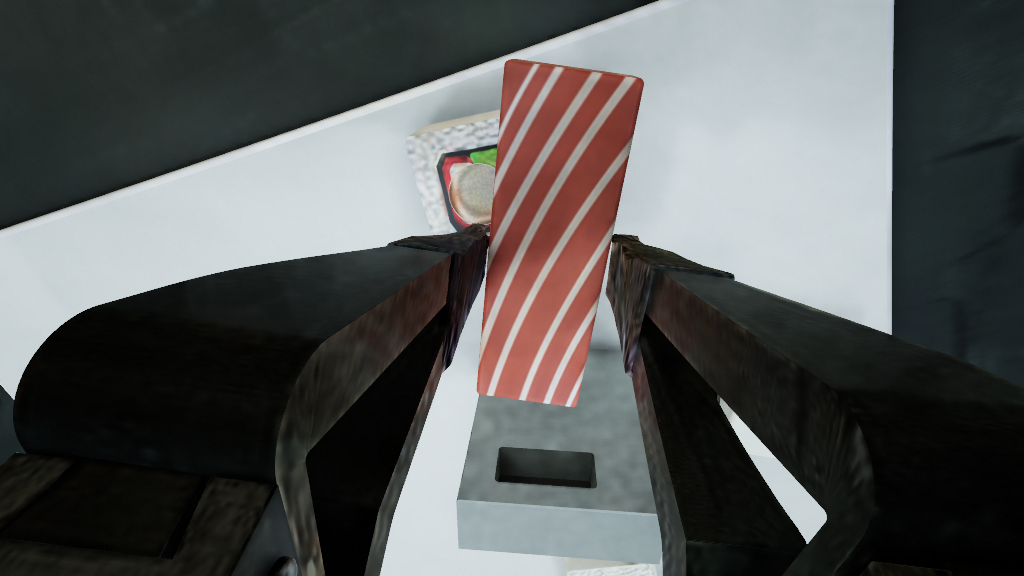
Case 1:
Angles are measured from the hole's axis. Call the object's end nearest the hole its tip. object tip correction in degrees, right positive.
5
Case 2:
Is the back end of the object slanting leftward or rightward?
It slants rightward.
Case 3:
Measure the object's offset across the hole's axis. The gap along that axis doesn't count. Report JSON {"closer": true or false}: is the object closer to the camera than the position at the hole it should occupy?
{"closer": false}
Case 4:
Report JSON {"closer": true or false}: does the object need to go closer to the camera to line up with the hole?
{"closer": true}
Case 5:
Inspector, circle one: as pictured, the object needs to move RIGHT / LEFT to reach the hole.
Right
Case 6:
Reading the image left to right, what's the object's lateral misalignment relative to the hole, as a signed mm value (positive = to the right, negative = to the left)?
-5.8 mm
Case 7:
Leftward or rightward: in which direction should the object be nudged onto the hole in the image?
Rightward
